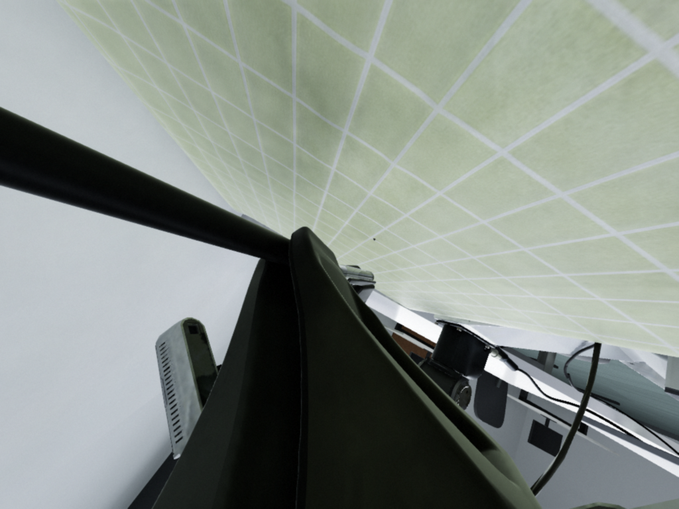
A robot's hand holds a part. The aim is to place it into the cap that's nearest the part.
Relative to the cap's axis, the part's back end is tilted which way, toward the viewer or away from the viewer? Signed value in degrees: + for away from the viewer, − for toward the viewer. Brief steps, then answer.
Leading end at (341, 272)
50 mm back along its center line: (297, 256)
If it were straight, that would be at (278, 261)
The difference has a component of 16.2 px toward the viewer
At about 1.83 px/mm, that's 16.2 / 1.83 = 8.9 mm
Its back end leans asin(8.9 / 50) = 10° that way, so its leading end points away from the viewer
=> -10
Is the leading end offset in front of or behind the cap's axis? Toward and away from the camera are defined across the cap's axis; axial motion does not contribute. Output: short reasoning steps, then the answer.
Leading end at (341, 272), cap at (341, 272)
Gap along the axis ≈ 2.4 mm
Pushed straight in, it lands at (343, 272)
Its miss has a component of 2.3 px toward the viewer
Scale that way ≈ 1.41 px/mm
Offset = 2.3 / 1.41 = 1.6 mm
=> in front
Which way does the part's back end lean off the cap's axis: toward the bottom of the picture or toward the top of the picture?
up
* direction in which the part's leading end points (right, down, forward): [0.35, 0.20, 0.92]
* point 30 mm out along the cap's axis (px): (310, 267)
